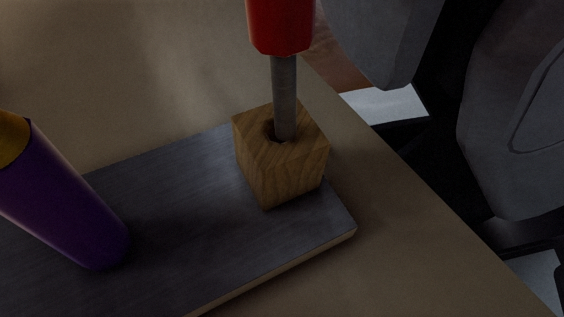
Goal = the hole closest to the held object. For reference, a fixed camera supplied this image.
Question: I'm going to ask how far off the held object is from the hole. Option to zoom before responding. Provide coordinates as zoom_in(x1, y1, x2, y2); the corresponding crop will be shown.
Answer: zoom_in(250, 70, 360, 180)
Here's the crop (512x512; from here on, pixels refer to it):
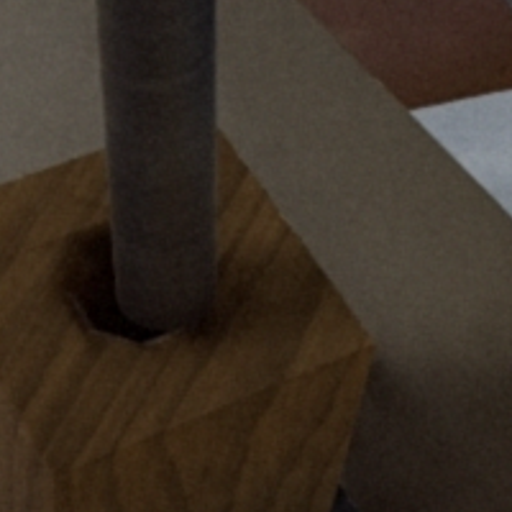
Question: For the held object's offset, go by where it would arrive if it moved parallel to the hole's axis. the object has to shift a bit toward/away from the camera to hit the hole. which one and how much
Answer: away, 2.8 mm
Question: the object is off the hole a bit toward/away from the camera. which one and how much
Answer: toward, 2.8 mm
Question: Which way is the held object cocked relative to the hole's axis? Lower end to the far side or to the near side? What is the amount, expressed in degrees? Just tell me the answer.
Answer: Near side, 6.1°
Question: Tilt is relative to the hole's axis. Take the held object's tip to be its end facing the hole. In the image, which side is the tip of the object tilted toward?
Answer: Right
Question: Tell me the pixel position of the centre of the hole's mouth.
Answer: (137, 278)
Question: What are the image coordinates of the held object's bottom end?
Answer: (167, 298)
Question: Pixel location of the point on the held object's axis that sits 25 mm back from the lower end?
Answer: (157, 56)
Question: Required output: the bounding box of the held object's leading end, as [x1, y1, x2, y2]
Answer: [116, 263, 217, 335]
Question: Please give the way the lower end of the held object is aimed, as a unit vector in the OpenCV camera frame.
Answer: [0.04, 0.64, 0.77]
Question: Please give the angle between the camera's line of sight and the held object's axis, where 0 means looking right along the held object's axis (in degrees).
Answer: 44.1°
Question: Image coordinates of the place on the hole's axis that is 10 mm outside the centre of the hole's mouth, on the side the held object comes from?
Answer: (141, 200)
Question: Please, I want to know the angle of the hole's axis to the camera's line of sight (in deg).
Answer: 38.6°
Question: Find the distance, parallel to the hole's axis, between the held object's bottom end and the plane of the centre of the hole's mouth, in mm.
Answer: 1.1 mm
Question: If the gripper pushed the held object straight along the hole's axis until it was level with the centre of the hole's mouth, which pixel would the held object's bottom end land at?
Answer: (166, 306)
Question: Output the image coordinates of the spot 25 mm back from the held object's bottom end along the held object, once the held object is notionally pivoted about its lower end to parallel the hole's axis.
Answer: (184, 81)
